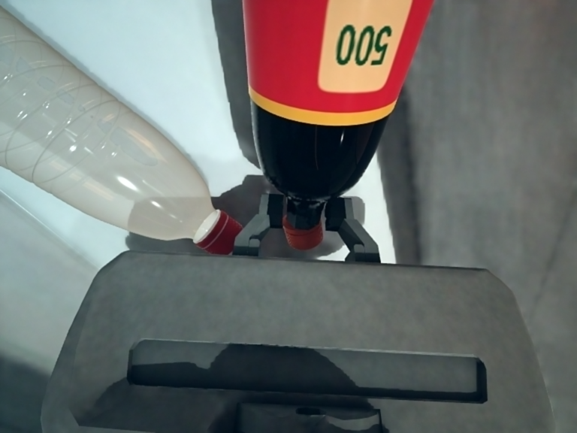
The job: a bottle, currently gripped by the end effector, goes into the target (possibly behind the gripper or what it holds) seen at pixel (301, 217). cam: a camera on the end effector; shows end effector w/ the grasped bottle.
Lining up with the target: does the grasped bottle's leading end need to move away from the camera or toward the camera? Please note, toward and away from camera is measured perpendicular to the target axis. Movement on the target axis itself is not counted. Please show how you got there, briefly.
Leading end at (303, 217), target at (301, 217)
Gap along the axis ≈ 6.2 mm
Pushed straight in, it lands at (304, 224)
Its miss has a component of 6.7 px toward the camera
Scale that way ≈ 0.74 px/mm
Offset = 6.7 / 0.74 = 9.1 mm
Final answer: Away

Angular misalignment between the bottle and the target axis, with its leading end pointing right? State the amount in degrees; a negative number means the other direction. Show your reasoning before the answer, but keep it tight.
Leading end at (303, 217)
50 mm back along its center line: (311, 157)
If it were straight, that would be at (289, 149)
The difference has a component of 19.5 px right
At about 1.72 px/mm, that's 19.5 / 1.72 = 11.3 mm
Its back end leans asin(11.3 / 50) = 13° that way, so its leading end points left
Final answer: -13

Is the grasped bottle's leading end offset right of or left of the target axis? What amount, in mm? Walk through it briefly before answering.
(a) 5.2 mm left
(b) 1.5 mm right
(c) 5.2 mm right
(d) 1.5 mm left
Leading end at (303, 217), target at (301, 217)
Gap along the axis ≈ 6.2 mm
Pushed straight in, it lands at (304, 224)
Its miss has a component of 2.0 px right
Scale that way ≈ 1.33 px/mm
Offset = 2.0 / 1.33 = 1.5 mm
Final answer: b

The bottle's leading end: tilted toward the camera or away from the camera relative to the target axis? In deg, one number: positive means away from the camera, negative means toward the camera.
16
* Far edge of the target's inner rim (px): (299, 209)
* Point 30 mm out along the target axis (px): (293, 182)
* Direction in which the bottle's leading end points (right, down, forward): [-0.05, 0.67, 0.74]
